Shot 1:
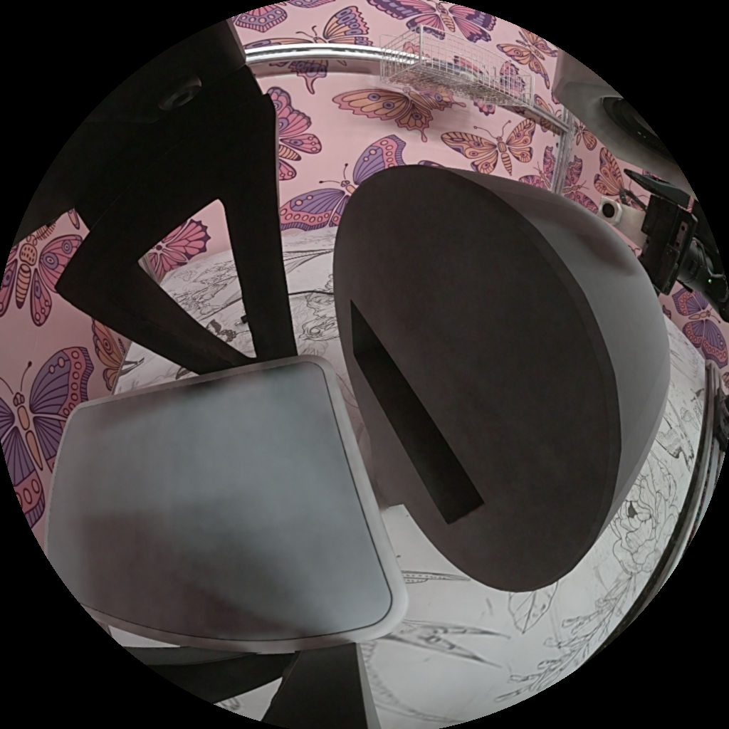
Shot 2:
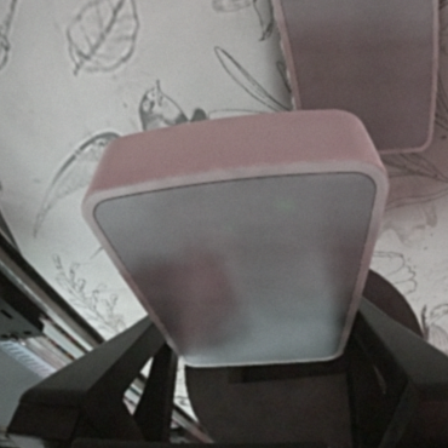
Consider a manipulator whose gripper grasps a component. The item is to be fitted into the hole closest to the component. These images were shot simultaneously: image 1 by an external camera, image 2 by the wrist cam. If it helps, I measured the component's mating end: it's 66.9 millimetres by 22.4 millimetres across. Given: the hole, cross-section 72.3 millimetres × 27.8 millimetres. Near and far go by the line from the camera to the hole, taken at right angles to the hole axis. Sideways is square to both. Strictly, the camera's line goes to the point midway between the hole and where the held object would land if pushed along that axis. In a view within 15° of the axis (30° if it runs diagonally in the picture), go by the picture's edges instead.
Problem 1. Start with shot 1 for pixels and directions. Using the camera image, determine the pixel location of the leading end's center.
(362, 479)
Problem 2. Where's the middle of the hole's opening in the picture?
(397, 405)
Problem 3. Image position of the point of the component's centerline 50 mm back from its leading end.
(171, 507)
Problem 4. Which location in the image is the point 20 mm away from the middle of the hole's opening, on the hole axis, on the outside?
(330, 429)
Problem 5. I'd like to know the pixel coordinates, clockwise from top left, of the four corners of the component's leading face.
(331, 356), (416, 609), (396, 594), (335, 403)
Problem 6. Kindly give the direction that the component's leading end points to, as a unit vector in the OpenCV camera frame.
[0.96, -0.18, 0.22]
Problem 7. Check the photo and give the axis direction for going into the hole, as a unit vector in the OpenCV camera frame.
[0.92, -0.29, 0.26]
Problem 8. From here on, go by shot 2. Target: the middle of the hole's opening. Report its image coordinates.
(302, 350)
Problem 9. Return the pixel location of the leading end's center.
(261, 341)
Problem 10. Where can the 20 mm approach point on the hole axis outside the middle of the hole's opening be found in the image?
(299, 329)
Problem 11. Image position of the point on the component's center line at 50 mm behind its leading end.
(249, 273)
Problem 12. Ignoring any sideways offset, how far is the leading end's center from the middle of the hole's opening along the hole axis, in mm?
17.6 mm
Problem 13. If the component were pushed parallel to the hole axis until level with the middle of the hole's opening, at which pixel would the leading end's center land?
(268, 357)
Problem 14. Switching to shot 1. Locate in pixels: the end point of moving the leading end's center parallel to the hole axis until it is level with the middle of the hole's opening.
(427, 451)
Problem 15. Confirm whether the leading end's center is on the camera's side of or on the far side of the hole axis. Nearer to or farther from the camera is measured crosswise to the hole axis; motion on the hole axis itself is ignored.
Camera's side
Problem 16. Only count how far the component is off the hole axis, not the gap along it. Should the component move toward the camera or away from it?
away
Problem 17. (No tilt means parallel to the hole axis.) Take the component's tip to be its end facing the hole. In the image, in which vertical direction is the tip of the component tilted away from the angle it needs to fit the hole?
Down
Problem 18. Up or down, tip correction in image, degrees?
Up 6.7°
